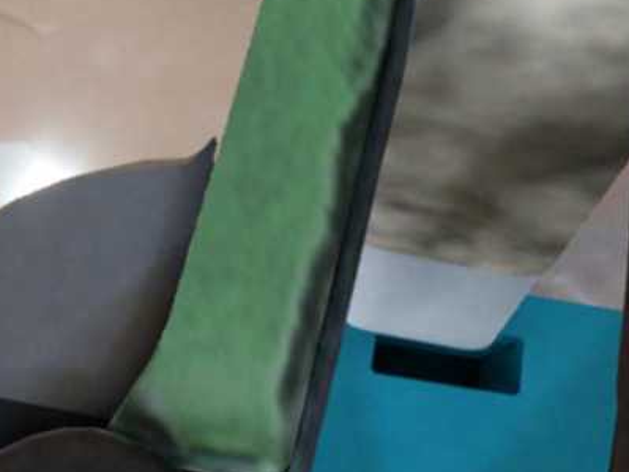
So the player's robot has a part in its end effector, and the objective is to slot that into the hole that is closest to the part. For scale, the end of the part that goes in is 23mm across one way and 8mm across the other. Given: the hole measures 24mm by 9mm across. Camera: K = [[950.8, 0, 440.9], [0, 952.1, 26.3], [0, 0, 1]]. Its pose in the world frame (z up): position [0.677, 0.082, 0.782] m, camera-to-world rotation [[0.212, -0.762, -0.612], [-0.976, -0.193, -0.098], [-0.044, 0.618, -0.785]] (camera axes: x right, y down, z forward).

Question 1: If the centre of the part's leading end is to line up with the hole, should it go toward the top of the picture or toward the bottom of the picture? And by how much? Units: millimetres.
5.5 mm down
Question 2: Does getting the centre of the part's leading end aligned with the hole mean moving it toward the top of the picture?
no
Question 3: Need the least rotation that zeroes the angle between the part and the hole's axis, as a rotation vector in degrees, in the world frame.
[2, -6, -3]
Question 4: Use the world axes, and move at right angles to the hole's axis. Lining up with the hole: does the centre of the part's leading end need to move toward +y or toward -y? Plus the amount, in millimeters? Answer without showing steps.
6.4 mm -y
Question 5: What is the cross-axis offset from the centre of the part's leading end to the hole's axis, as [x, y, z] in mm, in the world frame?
[-2.1, -6.4, 4.2]
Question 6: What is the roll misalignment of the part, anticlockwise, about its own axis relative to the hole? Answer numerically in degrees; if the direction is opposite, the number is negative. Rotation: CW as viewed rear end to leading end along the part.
-2.3
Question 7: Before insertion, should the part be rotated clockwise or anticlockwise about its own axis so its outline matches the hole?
anticlockwise
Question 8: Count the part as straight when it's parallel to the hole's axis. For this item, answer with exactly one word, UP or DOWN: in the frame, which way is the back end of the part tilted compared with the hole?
UP
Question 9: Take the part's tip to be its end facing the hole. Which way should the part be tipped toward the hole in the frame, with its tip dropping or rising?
rising
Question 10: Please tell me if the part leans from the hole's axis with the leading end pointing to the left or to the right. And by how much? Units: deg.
2.8° right
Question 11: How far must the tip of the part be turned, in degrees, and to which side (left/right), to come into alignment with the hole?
2.8 degrees, left
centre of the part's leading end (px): (417, 314)
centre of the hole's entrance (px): (448, 354)
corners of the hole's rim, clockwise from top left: (379, 313), (524, 337), (519, 396), (369, 372)
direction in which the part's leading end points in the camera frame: [-0.12, 0.51, 0.85]
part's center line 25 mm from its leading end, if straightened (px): (445, 287)
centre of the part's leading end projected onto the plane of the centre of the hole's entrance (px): (413, 317)
